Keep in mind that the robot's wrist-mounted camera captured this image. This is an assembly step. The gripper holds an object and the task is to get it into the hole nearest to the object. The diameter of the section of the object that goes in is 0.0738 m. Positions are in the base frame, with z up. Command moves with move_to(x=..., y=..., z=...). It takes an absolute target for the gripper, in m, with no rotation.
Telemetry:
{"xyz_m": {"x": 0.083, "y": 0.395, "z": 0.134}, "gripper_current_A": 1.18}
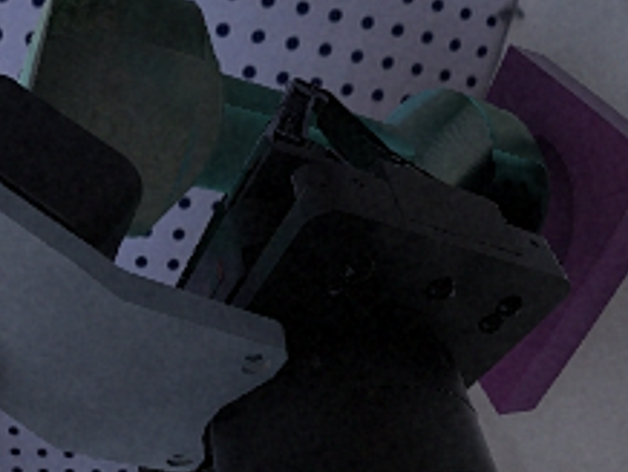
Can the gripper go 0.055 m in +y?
move_to(x=0.083, y=0.450, z=0.134)
